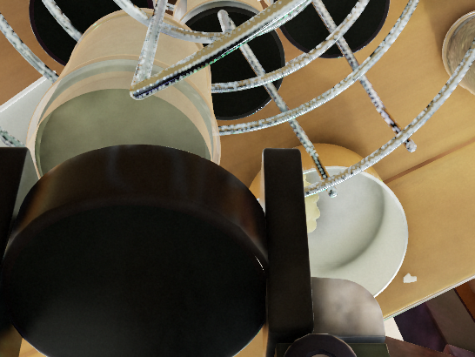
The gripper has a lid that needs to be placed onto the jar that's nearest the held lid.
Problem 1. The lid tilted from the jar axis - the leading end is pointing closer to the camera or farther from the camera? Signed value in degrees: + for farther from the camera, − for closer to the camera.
-17
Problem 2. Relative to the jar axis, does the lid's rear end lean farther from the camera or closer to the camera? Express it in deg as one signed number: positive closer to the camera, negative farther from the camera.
-17
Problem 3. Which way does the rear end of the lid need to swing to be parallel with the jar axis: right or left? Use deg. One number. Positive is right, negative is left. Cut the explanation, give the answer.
0
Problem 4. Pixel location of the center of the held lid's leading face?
(145, 244)
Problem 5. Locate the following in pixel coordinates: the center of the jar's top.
(123, 157)
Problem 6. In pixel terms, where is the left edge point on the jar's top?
(39, 145)
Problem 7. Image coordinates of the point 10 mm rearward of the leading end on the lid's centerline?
(139, 286)
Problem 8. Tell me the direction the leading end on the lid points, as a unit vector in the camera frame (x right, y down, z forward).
[-0.06, -0.55, 0.83]
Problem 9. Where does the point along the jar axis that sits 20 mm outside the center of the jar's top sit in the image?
(116, 193)
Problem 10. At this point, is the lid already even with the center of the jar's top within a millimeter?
No
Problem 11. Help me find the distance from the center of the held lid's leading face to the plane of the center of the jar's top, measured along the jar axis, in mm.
40.3 mm
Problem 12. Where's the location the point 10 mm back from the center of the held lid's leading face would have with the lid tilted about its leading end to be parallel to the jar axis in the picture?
(142, 272)
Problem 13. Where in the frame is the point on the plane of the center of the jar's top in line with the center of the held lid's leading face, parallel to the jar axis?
(154, 161)
